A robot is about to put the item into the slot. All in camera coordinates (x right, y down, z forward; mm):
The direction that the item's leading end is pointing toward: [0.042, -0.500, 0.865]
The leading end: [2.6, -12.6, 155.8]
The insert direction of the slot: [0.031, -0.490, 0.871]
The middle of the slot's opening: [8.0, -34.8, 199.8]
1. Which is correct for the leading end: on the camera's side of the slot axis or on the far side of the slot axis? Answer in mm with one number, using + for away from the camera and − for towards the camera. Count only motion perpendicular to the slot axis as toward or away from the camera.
-2
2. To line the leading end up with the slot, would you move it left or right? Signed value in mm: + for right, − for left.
4
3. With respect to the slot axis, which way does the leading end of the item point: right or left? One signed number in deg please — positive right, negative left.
1
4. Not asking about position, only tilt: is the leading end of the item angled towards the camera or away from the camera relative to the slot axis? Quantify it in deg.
Towards, 1 degree
